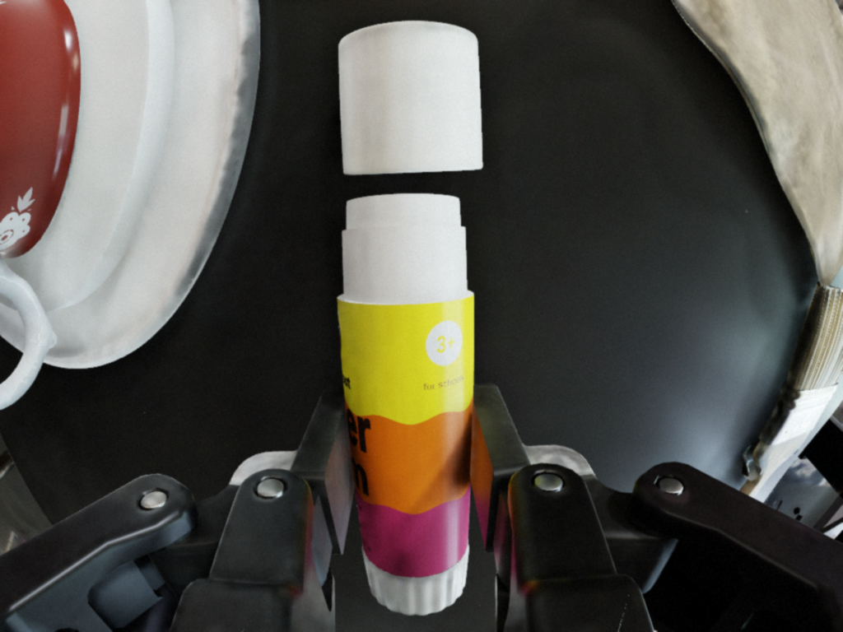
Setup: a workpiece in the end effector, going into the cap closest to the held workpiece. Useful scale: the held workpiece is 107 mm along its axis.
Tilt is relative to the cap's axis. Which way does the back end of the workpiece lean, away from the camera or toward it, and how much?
Toward the camera, 13 degrees.
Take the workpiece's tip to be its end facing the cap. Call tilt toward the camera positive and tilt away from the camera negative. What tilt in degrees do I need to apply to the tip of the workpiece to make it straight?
+13°
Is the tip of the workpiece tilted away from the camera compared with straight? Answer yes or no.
yes
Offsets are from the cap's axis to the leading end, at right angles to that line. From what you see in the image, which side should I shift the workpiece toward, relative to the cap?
The right
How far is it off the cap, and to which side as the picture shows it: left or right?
2.4 mm to the left
